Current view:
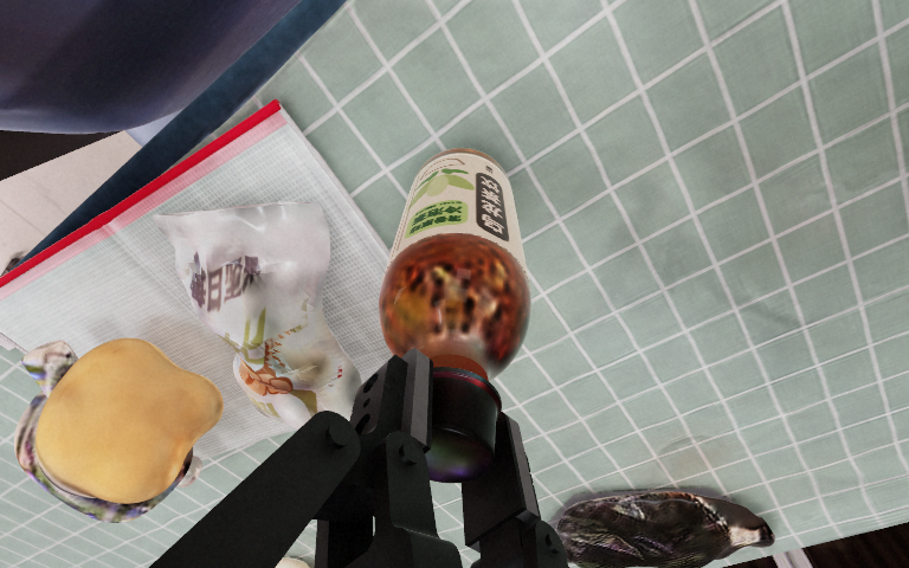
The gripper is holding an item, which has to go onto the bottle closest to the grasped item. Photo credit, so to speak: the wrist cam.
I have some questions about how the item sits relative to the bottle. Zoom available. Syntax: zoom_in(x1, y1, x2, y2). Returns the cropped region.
zoom_in(370, 330, 550, 510)
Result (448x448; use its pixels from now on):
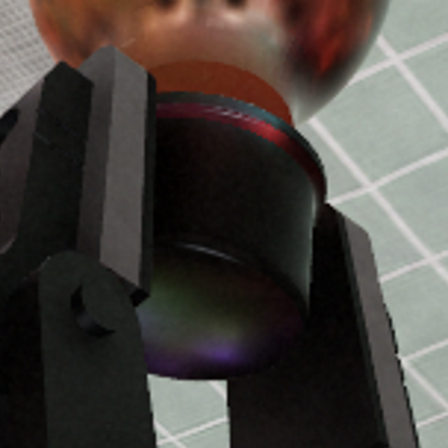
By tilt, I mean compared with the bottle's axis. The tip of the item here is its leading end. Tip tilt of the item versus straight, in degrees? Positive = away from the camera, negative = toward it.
-5.9°
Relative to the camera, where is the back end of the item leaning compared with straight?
Away from the camera
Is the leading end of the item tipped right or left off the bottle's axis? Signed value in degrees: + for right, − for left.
4.5
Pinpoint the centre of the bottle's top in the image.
[199, 131]
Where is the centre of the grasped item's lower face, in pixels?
[199, 174]
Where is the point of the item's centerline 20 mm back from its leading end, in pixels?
[178, 314]
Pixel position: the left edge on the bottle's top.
[103, 126]
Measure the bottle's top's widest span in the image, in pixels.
191 px
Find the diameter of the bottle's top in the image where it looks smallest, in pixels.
136 px
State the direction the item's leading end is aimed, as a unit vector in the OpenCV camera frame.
[0.12, -0.62, 0.77]
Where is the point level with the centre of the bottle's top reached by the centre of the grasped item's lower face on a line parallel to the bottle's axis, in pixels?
[202, 129]
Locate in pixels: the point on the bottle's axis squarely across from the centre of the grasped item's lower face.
[196, 176]
